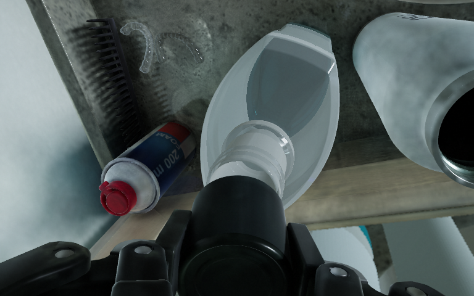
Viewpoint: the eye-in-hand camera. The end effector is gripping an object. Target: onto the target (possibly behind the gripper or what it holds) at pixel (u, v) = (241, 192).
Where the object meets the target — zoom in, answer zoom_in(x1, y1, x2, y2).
zoom_in(140, 66, 370, 296)
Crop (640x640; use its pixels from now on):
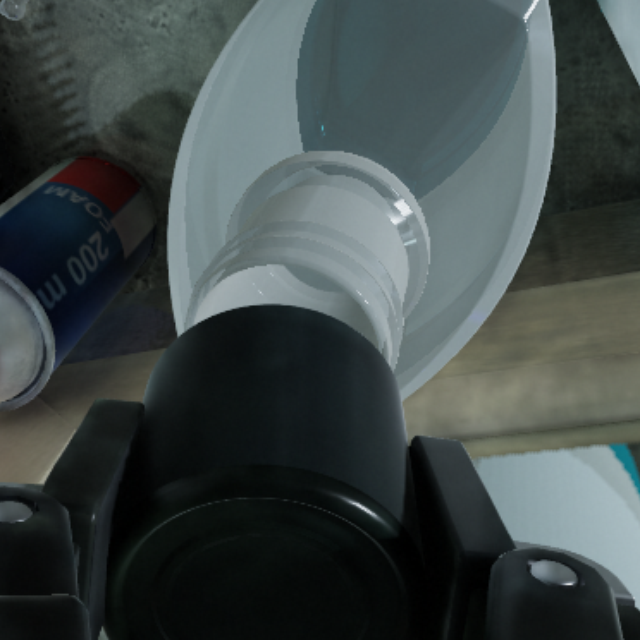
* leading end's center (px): (272, 414)
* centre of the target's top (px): (283, 352)
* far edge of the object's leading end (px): (234, 509)
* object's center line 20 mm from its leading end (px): (267, 497)
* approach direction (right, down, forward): [0.22, -0.39, 0.90]
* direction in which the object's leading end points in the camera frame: [0.04, -0.41, 0.91]
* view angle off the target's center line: 33°
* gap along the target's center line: 6.4 mm
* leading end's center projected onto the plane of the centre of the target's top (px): (281, 392)
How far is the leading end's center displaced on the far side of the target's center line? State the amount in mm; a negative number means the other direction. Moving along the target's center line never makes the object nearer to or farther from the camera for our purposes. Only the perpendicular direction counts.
7.5
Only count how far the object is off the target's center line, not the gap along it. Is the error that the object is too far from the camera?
Yes
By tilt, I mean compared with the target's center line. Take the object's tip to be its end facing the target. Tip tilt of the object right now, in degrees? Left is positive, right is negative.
+10°
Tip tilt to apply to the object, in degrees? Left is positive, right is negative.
-10°
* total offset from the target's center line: 7.8 mm
